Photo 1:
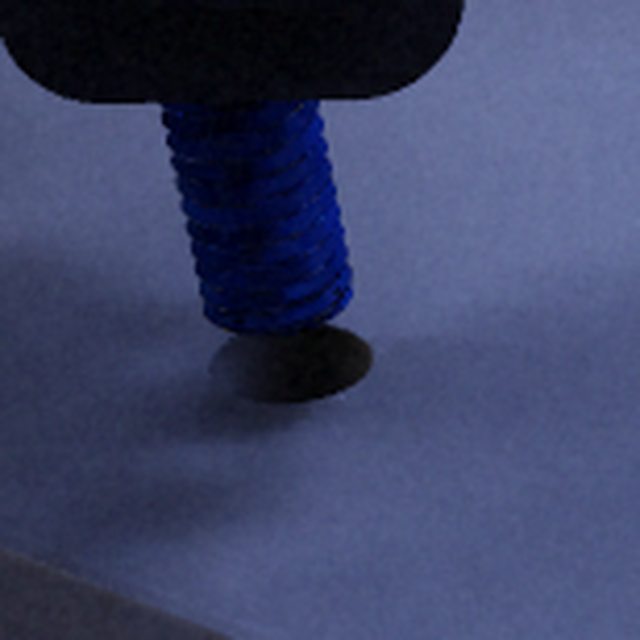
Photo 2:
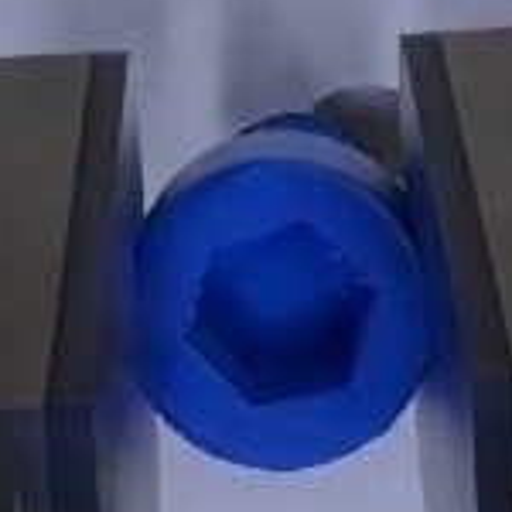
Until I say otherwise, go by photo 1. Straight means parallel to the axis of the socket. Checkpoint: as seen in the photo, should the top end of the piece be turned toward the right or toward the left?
right
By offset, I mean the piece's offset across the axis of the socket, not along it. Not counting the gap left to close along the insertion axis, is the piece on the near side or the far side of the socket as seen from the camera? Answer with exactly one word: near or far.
near
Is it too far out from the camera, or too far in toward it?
Too far in toward the camera, 3.6 mm.
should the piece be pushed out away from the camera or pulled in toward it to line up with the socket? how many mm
pushed out away from the camera, 3.6 mm
